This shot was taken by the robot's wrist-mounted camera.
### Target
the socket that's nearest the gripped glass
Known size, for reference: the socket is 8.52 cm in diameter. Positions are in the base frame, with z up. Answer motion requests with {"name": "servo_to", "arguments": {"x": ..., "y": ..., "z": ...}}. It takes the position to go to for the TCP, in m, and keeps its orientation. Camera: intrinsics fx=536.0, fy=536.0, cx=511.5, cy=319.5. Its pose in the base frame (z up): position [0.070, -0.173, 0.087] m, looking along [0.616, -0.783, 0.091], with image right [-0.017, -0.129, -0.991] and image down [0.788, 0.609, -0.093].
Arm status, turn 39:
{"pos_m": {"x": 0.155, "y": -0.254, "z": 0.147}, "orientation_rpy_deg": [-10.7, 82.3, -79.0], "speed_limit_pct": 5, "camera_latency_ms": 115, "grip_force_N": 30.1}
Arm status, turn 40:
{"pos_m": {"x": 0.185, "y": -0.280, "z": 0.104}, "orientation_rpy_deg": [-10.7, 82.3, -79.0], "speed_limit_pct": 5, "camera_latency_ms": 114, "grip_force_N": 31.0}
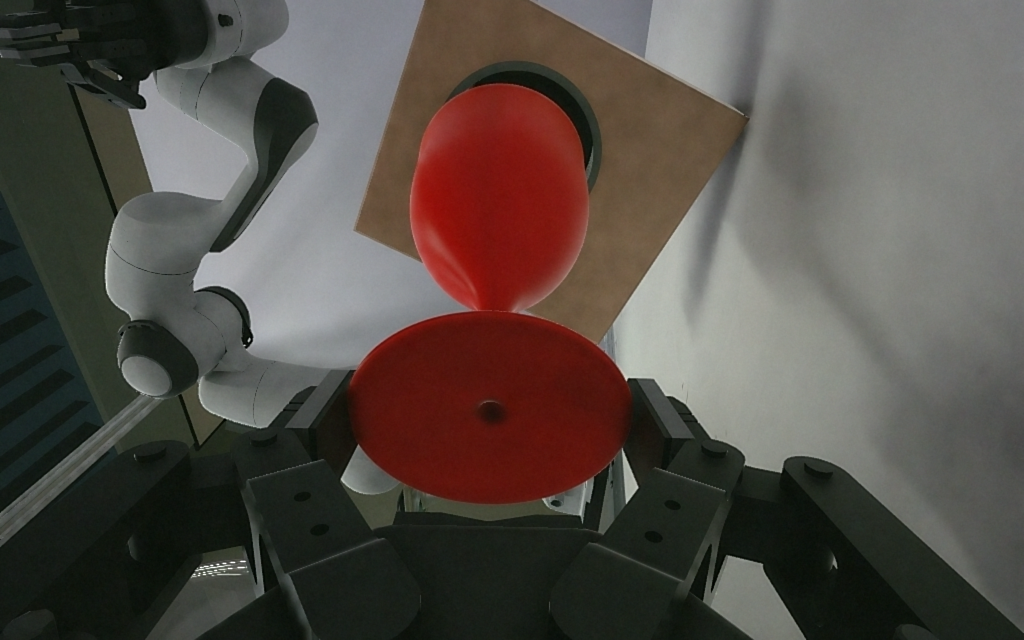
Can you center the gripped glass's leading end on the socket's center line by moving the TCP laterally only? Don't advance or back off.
{"name": "servo_to", "arguments": {"x": 0.184, "y": -0.280, "z": 0.100}}
